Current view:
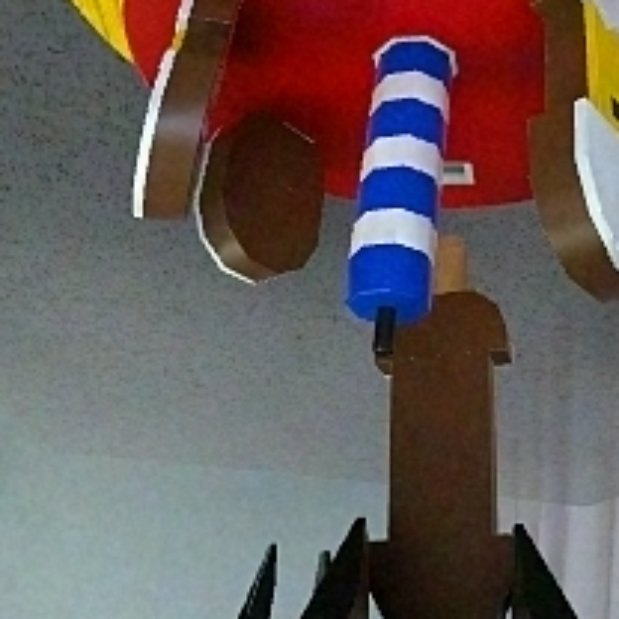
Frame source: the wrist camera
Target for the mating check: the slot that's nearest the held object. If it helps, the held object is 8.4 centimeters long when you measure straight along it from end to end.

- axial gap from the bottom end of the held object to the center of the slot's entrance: 15 mm

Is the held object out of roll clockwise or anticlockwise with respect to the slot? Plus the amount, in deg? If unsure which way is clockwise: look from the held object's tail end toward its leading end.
Can't tell exactly from this view: somewhere between 20.0° clockwise and 11.0° anticlockwise. I'd look again from closer, or from another side.
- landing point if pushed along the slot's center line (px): (447, 179)

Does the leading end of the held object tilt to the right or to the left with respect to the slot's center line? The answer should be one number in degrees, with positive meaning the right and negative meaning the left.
-3.3

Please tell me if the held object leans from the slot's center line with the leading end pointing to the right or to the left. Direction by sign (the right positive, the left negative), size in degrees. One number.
-3.3
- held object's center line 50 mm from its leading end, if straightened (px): (427, 467)
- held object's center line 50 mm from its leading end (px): (443, 462)

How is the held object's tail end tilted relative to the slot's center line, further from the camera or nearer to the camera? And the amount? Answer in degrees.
nearer, 4.8°

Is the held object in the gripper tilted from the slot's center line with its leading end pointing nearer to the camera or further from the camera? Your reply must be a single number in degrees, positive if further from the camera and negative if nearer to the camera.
4.8

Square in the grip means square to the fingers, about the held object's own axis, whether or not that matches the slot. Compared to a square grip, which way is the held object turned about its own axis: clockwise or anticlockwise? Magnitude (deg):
Can't tell exactly from this view: somewhere between 6.0° anticlockwise and 37.0° anticlockwise. A closer look or another angle would help.
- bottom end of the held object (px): (443, 237)
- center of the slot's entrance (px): (440, 173)

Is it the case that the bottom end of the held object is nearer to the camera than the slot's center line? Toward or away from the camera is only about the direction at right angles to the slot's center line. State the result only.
no

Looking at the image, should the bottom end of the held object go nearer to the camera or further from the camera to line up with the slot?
nearer
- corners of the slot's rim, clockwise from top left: (410, 166), (466, 165), (469, 180), (415, 181)
